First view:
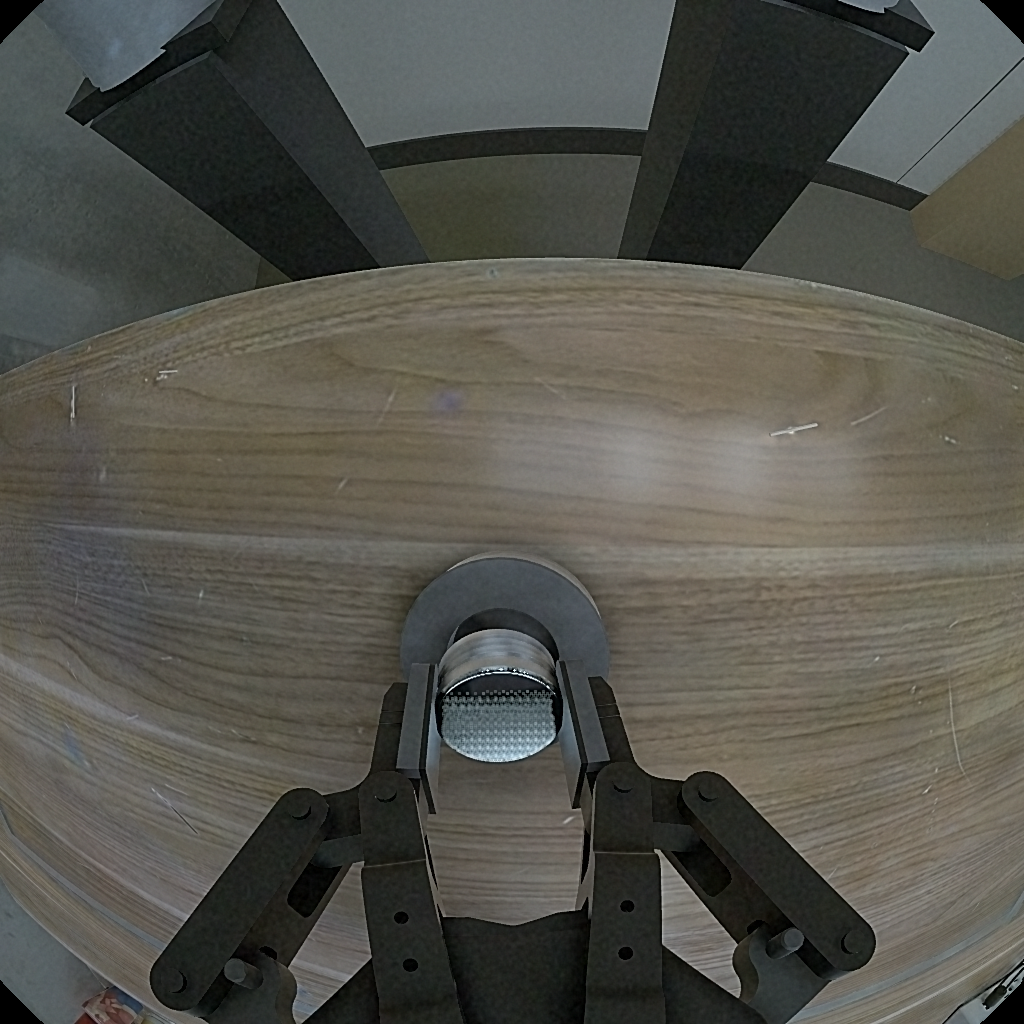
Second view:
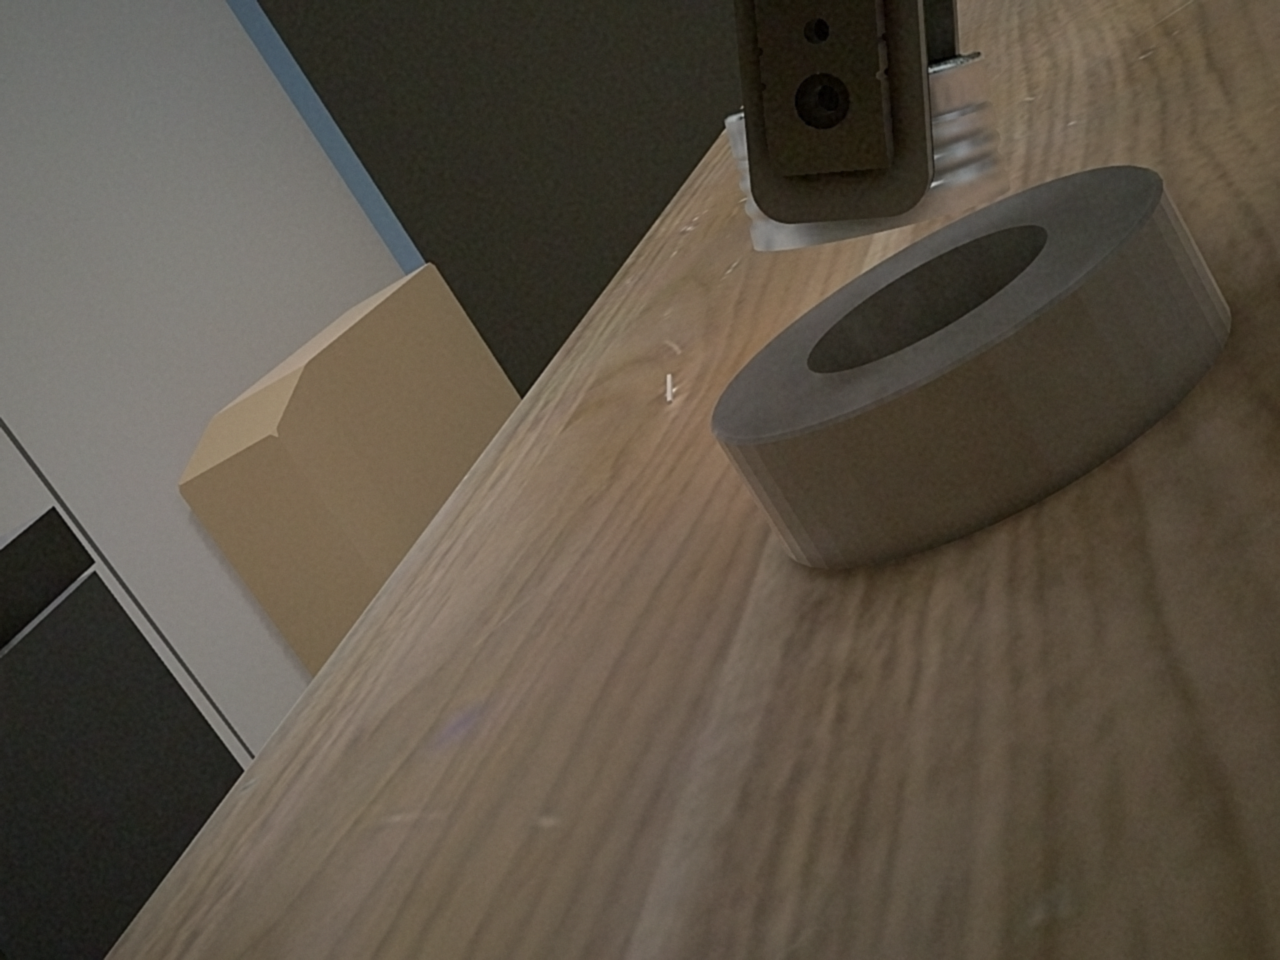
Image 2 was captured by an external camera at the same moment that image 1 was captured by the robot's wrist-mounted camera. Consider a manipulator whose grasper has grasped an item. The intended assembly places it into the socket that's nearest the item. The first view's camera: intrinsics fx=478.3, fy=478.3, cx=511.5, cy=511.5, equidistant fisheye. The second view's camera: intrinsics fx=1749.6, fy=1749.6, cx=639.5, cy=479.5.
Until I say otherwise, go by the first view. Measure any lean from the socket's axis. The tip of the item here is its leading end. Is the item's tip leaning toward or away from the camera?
It's leaning toward the camera.
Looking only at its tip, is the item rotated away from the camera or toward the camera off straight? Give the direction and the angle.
Toward the camera, 13°
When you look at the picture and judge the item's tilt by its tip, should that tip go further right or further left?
The tip should go further right.
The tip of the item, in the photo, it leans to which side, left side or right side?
left
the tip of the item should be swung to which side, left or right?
right
